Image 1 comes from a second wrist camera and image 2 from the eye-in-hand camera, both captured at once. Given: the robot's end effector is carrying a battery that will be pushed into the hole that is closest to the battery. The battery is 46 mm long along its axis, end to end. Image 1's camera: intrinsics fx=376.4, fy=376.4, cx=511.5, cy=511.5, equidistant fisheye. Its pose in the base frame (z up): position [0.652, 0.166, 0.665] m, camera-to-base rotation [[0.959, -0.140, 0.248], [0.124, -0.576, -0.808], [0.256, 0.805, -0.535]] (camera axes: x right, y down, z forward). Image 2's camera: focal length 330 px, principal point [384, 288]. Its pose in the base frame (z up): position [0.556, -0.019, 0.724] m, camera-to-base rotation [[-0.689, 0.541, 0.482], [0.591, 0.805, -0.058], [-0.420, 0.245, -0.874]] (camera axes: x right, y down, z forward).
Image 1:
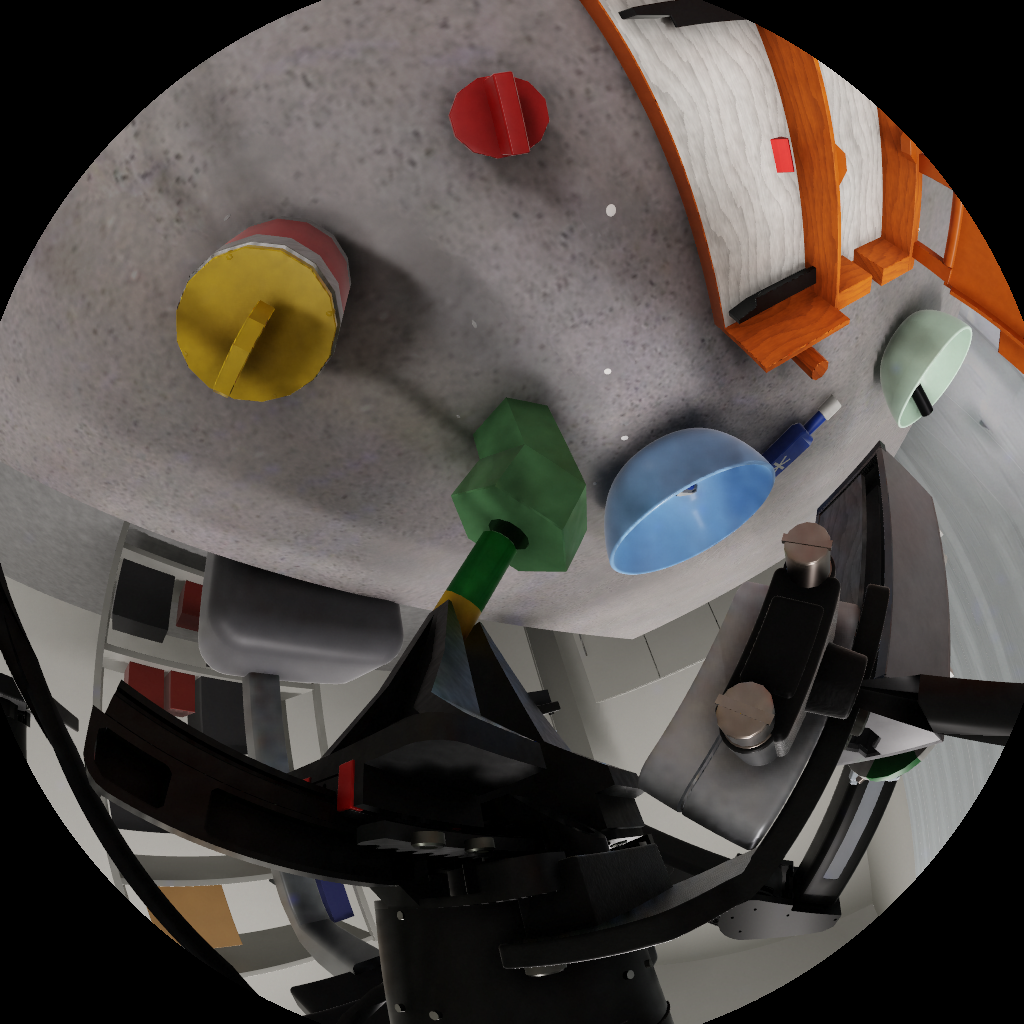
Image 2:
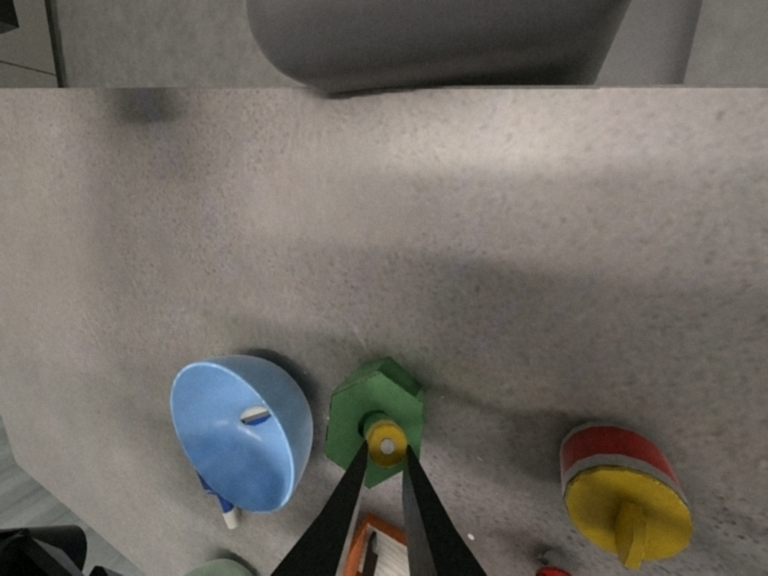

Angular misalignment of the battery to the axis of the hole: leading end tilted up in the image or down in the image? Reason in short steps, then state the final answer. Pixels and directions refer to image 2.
Leading end at [378, 429]
30 mm back along its center line: [384, 439]
If it were straight, that would be at [386, 442]
The difference has a component of 3.1 px up in the image
At about 2.4 px/mm, that's 3.1 / 2.4 = 1.3 mm
Its rear end leans asin(1.3 / 30) = 2° that way, so its leading end points down in the image
So: Down

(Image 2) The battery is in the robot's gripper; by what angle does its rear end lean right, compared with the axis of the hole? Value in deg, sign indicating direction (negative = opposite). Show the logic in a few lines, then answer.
Leading end at [378, 429]
30 mm back along its center line: [384, 439]
If it were straight, that would be at [386, 442]
The difference has a component of 2.6 px left
At about 2.21 px/mm, that's 2.6 / 2.21 = 1.2 mm
Its rear end leans asin(1.2 / 30) = 2° that way, so its leading end points right
So: -2

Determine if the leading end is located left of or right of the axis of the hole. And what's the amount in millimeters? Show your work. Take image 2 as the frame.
Leading end at [378, 429], hole at [375, 428]
Gap along the axis ≈ 4.9 mm
Pushed straight in, it lands at [377, 427]
Its miss has a component of 2.6 px right
Scale that way ≈ 1.81 px/mm
Offset = 2.6 / 1.81 = 1.4 mm
So: Right, 1.4 mm
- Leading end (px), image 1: [500, 541]
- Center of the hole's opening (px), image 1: [508, 534]
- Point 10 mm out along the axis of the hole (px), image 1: [497, 552]
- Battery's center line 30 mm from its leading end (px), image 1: [464, 600]
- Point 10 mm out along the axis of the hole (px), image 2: [377, 432]
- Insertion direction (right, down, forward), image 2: [-0.13, 0.22, 0.97]
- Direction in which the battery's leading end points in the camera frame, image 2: [-0.09, 0.26, 0.96]
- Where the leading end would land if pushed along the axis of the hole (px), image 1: [505, 532]

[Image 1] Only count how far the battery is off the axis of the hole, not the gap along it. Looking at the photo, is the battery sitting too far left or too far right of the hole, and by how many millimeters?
Too far left, 1.5 mm

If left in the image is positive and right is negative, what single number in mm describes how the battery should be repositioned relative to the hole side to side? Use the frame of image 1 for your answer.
-1.5 mm
